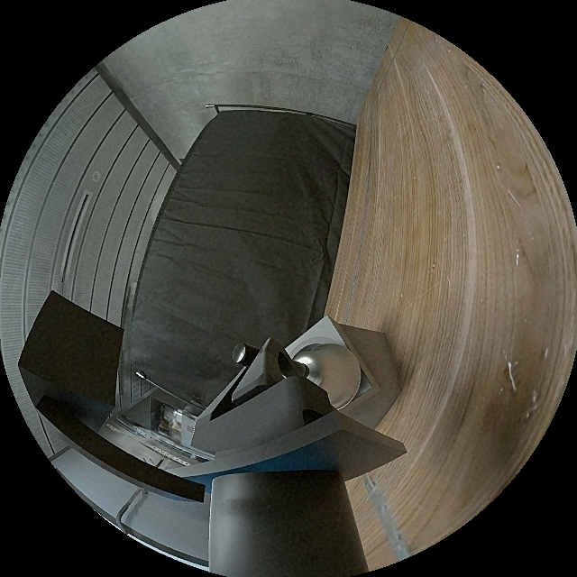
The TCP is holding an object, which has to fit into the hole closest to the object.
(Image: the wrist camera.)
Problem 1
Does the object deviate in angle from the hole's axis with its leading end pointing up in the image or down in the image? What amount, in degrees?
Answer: 2 deg up
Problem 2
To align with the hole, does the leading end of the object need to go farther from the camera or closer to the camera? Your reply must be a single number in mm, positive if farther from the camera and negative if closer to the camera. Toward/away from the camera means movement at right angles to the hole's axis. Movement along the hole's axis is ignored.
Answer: 24.3
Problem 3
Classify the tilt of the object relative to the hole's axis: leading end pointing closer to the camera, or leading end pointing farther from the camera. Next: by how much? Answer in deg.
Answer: 5 deg farther
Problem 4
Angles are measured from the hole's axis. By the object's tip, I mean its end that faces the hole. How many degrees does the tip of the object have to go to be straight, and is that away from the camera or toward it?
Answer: 5°, toward the camera
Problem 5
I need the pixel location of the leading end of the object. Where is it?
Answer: (326,377)
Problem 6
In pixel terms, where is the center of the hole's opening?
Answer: (311,374)
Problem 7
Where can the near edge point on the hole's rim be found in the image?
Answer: (340,383)
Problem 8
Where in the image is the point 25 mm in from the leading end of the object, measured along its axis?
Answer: (316,375)
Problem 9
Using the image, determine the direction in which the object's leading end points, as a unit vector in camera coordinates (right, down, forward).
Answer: [0.57, 0.45, 0.69]
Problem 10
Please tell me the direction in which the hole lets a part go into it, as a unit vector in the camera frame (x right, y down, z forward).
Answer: [0.62, 0.49, 0.61]
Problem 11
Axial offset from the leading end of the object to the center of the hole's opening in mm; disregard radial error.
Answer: 6.4 mm
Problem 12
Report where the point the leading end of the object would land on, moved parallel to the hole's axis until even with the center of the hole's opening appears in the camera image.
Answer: (329,378)
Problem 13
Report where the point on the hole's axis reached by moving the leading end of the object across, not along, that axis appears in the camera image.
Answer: (308,373)
